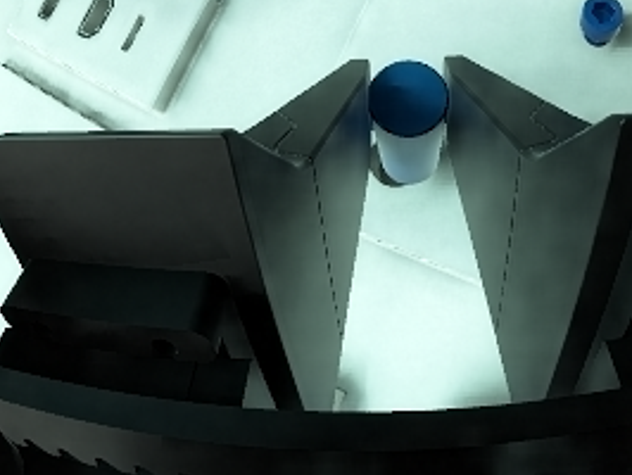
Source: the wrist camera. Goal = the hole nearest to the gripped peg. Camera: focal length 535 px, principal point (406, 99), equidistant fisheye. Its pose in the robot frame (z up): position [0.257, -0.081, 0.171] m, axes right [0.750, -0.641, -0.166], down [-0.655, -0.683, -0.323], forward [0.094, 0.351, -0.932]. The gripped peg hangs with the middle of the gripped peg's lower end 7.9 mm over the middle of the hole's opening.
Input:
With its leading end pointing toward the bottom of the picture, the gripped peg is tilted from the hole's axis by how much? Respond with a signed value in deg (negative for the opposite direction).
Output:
0

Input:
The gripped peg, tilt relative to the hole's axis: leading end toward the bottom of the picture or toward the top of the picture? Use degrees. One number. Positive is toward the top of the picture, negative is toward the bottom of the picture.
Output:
0

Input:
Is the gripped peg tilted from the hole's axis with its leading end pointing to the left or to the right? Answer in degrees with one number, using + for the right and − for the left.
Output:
-9

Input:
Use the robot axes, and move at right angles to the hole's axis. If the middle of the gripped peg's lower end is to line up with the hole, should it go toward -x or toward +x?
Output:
-x

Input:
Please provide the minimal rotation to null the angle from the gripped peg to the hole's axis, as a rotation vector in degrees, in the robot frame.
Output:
[-5, -7, 0]

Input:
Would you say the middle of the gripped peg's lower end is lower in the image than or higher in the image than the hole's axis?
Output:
lower

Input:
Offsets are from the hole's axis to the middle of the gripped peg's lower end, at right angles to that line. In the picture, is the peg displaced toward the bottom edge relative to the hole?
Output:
Yes

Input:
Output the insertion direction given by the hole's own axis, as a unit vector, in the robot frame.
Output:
[0.00, 0.00, -1.00]

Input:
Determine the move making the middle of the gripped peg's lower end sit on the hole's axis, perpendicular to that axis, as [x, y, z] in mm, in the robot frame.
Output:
[-2.9, 4.5, 0.0]

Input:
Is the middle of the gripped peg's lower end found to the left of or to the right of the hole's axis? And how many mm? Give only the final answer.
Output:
right, 5.2 mm

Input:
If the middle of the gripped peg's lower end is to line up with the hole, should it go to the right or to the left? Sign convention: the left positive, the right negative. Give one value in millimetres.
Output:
5.2

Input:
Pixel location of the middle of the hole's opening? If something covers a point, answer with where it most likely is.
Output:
(396, 158)

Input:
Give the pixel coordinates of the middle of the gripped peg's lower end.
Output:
(410, 157)

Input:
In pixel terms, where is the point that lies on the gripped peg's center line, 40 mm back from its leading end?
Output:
(408, 111)

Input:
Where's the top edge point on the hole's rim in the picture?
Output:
(397, 130)

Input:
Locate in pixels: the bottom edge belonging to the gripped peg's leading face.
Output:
(410, 184)

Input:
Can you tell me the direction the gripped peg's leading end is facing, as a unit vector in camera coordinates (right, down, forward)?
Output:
[0.01, 0.33, 0.94]

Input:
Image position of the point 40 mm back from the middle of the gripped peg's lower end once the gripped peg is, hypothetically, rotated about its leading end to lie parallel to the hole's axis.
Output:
(379, 114)

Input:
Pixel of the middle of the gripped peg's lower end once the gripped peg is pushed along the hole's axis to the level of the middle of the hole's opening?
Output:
(414, 163)

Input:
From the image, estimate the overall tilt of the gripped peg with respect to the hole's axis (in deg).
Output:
9 degrees
